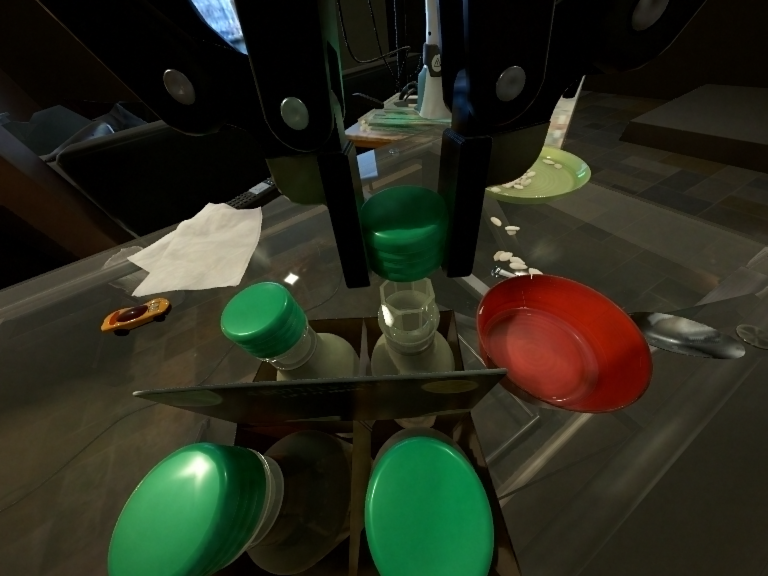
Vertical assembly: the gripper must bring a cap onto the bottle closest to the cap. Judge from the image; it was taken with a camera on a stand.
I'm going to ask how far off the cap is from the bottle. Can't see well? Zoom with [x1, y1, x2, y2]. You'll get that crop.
[330, 150, 510, 330]
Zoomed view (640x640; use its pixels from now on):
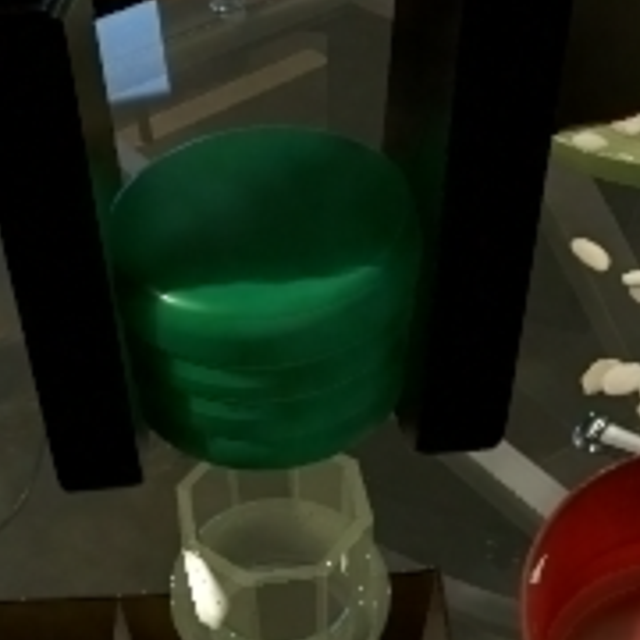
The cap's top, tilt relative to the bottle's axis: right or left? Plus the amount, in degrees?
0.6° right
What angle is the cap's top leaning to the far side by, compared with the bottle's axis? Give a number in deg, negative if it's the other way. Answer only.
-1.9
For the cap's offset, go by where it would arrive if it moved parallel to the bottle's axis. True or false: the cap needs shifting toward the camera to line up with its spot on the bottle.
True
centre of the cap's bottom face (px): (266, 368)
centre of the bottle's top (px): (271, 503)
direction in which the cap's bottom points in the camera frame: [0.11, 0.59, 0.80]
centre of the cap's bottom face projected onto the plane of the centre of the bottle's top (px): (272, 458)
